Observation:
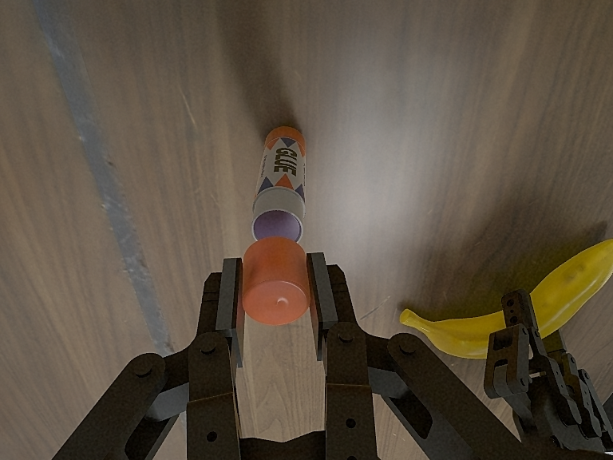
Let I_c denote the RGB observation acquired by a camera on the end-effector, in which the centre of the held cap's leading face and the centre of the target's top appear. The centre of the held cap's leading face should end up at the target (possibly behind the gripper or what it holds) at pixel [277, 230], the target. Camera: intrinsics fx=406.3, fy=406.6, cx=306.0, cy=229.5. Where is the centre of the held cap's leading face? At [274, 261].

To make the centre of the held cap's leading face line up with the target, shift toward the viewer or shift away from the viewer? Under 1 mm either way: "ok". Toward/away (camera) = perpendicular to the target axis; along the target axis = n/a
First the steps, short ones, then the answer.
Leading end at [274, 261], target at [277, 230]
Gap along the axis ≈ 21.8 mm
Pushed straight on, it lands at [277, 231]
Its miss has a component of 0.7 px away from the viewer
Scale that way ≈ 1.69 px/mm
Offset = 0.7 / 1.69 = 0.4 mm
So: ok
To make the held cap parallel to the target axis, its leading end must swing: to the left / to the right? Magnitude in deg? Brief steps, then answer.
Leading end at [274, 261]
20 mm back along its center line: [276, 294]
If it were straight, that would be at [271, 294]
The difference has a component of 4.5 px to the right
At about 2.56 px/mm, that's 4.5 / 2.56 = 1.8 mm
Its tail end leans asin(1.8 / 20) = 5° that way, so its leading end points to the left
So: Right, 5°
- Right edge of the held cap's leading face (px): [306, 262]
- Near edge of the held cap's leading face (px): [277, 236]
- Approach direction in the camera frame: [0.00, -0.59, 0.81]
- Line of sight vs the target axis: 37°
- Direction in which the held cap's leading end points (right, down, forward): [-0.09, -0.59, 0.80]
